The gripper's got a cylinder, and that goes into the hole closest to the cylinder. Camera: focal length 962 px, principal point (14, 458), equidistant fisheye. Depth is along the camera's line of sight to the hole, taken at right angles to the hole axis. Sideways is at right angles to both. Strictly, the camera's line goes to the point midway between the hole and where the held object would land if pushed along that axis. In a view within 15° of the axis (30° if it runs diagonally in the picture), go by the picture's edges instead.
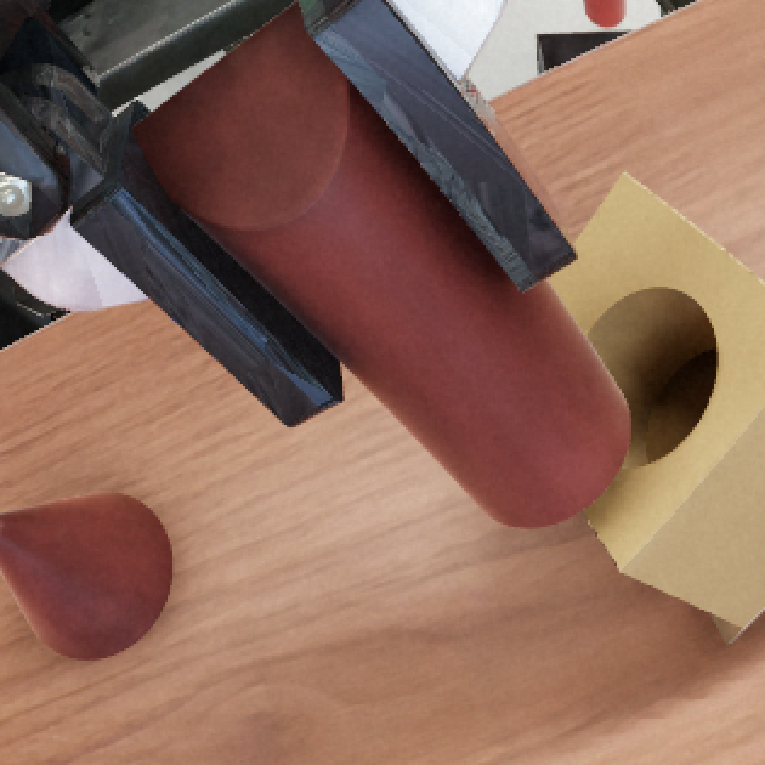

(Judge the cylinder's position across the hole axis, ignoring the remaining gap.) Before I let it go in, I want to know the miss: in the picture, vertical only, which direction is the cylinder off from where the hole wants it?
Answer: Down
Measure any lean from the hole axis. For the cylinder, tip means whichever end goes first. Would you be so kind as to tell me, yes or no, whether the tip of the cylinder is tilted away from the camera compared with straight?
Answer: Yes
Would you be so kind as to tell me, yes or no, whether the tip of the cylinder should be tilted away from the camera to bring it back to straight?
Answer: No
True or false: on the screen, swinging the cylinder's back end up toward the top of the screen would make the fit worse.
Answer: True
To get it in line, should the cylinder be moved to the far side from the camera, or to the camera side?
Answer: To the camera side, 3 mm.
